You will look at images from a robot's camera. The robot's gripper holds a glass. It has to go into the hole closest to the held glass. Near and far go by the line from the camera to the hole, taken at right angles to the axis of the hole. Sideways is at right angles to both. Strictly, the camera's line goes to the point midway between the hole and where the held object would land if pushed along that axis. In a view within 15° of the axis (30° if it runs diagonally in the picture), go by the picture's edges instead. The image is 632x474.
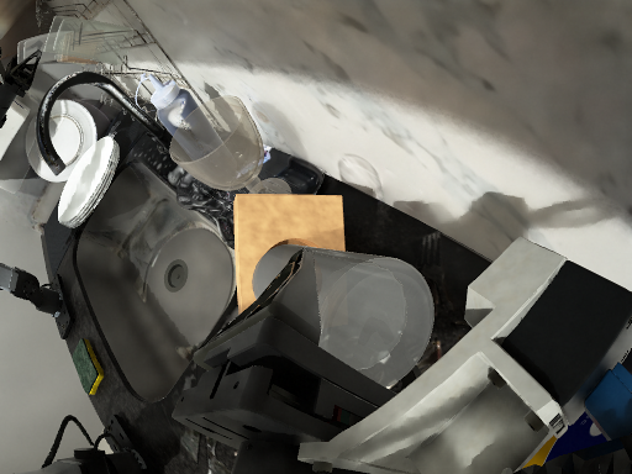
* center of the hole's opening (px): (296, 278)
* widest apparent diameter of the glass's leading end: 74 px
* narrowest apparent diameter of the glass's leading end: 71 px
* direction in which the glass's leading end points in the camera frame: [-0.37, 0.00, 0.93]
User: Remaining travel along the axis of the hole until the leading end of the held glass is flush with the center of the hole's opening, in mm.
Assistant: Hard to tell from this far: probably 0 to 21 mm. A closer look would settle it.
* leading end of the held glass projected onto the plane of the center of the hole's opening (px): (288, 281)
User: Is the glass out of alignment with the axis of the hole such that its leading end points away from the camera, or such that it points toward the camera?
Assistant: toward
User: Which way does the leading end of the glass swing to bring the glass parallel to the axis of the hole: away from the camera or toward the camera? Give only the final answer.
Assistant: away
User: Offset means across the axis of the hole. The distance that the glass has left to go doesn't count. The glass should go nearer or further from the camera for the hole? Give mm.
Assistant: Further, 6.7 mm.
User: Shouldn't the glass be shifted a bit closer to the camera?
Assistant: No
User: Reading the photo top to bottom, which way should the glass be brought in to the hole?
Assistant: Toward the top
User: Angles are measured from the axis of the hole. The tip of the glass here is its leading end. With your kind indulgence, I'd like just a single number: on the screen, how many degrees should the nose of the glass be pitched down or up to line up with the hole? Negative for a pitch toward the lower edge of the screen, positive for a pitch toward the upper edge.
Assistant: -2.5°
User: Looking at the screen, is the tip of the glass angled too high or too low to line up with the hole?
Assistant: Too high
